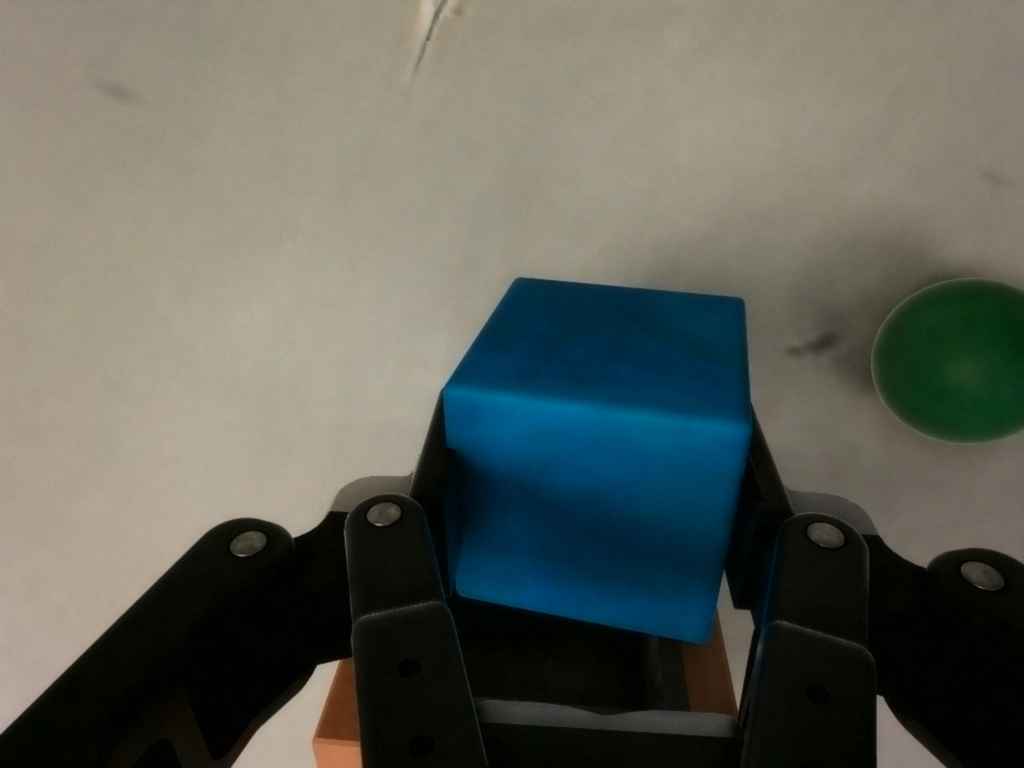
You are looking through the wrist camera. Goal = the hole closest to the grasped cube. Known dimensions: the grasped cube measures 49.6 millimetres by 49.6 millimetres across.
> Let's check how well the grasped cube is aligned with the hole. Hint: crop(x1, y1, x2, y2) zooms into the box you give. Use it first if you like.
crop(394, 138, 1024, 768)
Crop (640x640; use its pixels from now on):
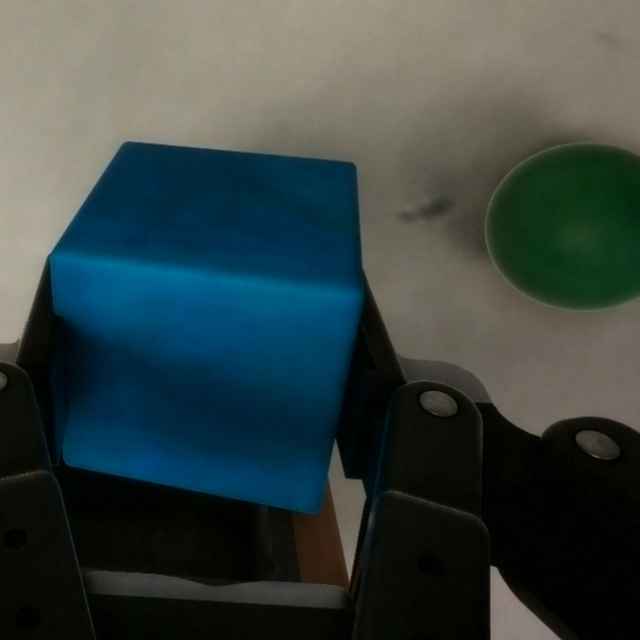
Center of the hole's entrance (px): [146, 466]
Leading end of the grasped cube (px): [205, 404]
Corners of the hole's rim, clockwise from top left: [50, 380], [255, 393], [275, 583], [5, 561]
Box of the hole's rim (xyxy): [5, 380, 275, 583]
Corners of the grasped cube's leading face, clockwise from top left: [123, 321], [323, 351], [319, 519], [61, 467]
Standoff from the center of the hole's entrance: 16.6 mm
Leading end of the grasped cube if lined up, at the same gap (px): [148, 413]
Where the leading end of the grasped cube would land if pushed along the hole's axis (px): [200, 457]

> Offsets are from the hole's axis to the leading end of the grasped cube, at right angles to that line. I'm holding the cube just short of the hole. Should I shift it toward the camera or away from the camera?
I should shift it toward the camera.

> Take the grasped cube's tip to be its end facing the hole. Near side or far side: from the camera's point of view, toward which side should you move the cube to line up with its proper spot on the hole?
Near side

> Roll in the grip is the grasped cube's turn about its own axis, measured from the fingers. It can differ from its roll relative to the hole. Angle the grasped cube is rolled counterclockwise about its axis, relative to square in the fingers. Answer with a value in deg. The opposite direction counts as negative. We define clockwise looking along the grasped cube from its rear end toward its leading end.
-10

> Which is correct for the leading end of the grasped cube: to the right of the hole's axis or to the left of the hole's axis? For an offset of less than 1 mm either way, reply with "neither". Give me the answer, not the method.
Right

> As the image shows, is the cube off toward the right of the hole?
Yes

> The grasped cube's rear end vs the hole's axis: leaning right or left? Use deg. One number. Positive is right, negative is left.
-1

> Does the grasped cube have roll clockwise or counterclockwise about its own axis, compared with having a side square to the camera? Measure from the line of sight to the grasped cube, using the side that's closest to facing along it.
Clockwise

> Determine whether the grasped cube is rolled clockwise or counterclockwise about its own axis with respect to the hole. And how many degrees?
10° clockwise
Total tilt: 1°
